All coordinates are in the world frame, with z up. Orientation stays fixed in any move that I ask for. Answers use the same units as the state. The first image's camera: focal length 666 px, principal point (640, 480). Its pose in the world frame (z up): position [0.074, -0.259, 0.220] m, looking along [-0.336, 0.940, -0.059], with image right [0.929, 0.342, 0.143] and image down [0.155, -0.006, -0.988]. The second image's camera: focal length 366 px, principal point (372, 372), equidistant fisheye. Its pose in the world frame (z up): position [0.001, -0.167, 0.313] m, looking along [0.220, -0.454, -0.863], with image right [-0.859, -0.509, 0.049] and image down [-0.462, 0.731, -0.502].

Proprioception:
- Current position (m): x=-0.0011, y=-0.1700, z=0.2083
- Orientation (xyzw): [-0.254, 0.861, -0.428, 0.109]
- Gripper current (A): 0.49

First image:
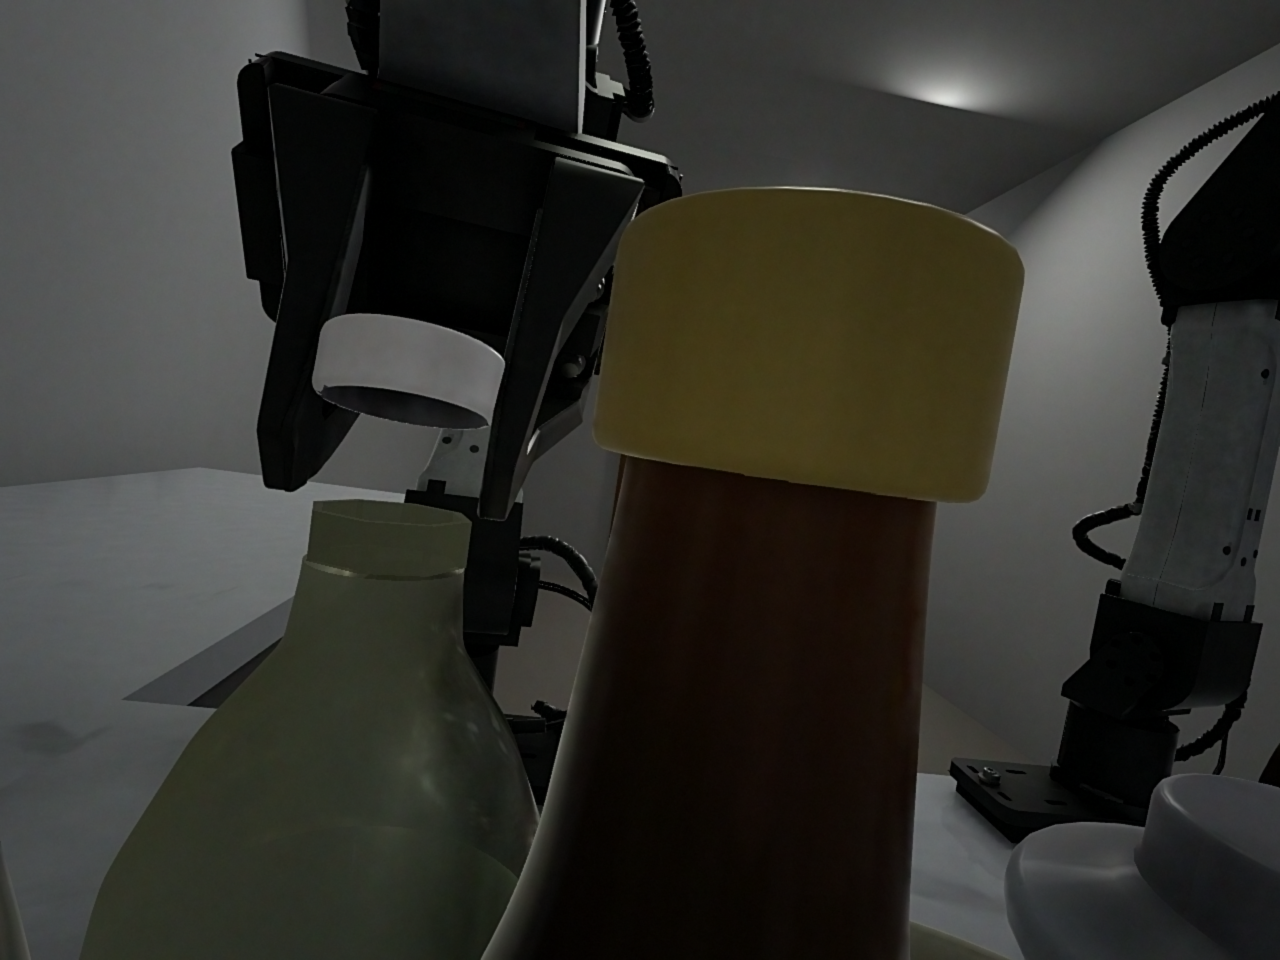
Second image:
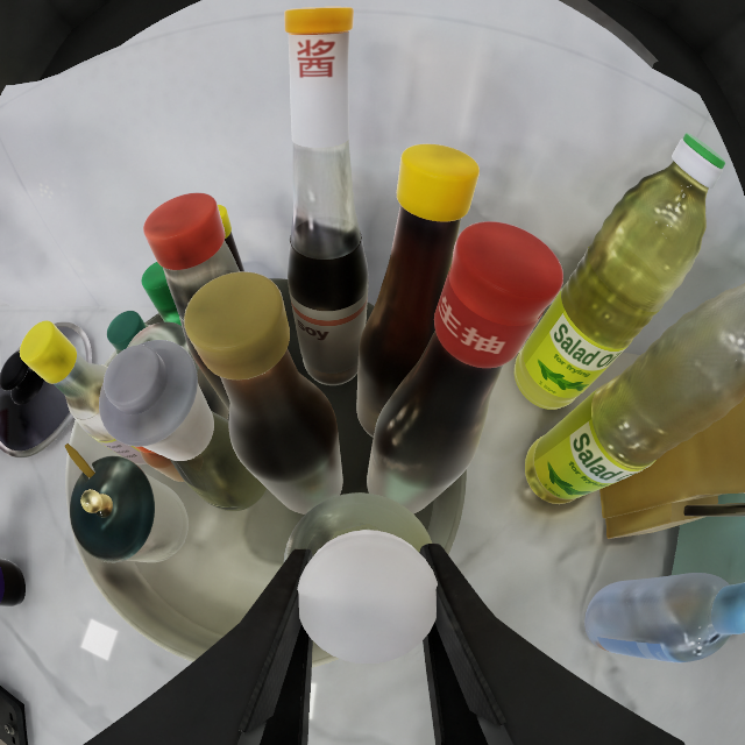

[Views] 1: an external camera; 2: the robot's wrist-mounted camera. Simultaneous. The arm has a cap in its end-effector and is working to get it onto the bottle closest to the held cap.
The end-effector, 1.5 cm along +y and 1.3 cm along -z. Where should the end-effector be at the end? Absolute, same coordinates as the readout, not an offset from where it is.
x=-0.0011, y=-0.1550, z=0.1953
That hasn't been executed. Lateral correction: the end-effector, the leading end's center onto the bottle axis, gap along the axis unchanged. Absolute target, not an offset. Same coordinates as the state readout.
x=0.0026, y=-0.1749, z=0.2083
